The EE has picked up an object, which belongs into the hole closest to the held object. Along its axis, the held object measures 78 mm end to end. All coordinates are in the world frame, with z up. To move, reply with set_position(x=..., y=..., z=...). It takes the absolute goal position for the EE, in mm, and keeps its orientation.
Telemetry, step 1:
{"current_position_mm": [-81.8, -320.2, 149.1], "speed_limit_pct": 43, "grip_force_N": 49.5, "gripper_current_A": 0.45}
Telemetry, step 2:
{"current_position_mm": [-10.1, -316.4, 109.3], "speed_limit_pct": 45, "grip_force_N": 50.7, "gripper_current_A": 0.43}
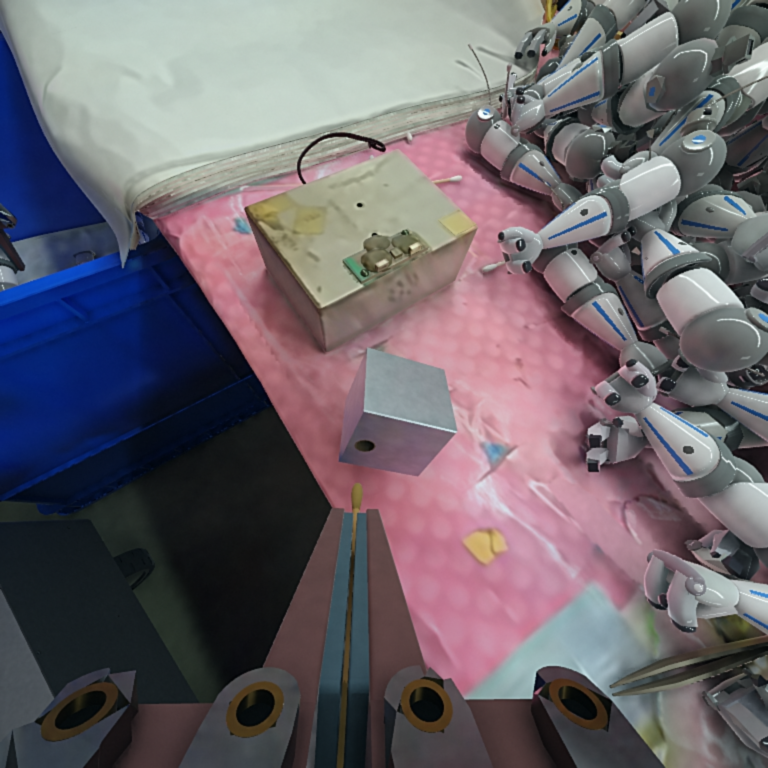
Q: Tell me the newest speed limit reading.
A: 45%

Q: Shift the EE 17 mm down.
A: set_position(x=-10.1, y=-316.4, z=92.3)
